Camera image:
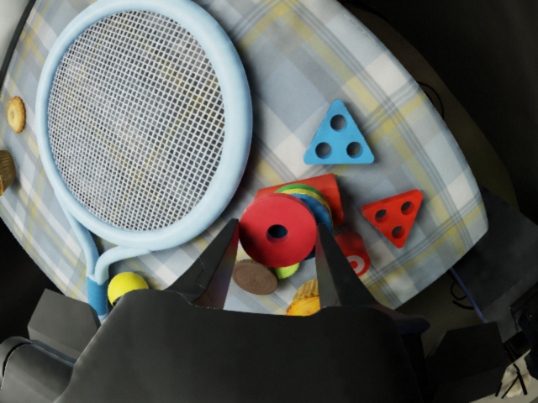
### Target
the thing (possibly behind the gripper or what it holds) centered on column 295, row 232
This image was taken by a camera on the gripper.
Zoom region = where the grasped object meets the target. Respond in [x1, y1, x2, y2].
[200, 110, 380, 290]
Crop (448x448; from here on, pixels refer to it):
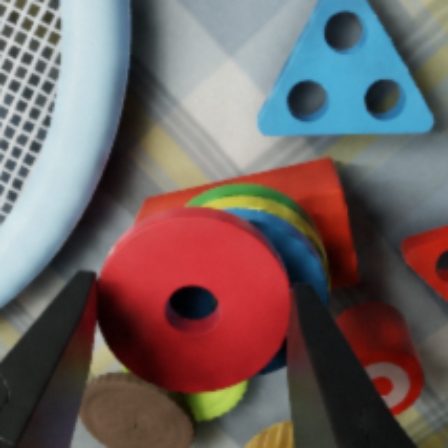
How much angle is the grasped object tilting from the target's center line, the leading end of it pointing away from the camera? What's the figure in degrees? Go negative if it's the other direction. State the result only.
+5
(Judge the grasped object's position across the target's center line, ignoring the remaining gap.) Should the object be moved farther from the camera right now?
Yes
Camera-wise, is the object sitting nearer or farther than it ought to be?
nearer
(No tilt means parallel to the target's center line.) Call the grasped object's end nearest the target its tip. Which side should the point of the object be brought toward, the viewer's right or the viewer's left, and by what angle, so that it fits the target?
The viewer's right, 3°
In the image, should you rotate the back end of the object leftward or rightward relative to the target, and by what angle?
Leftward, 3°
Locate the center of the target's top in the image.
[237, 304]
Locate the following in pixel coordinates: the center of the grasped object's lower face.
[194, 296]
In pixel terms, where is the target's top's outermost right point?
[328, 315]
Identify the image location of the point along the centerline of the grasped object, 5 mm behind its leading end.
[193, 305]
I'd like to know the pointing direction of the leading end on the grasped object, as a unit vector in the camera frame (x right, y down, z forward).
[0.07, -0.33, 0.94]
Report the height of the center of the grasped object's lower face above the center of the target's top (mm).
4.0 mm
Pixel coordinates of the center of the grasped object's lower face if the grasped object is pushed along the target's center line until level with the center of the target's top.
[195, 287]
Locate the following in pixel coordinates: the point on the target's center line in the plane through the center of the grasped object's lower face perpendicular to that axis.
[236, 313]
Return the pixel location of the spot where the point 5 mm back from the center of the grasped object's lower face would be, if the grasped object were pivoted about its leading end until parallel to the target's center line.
[192, 306]
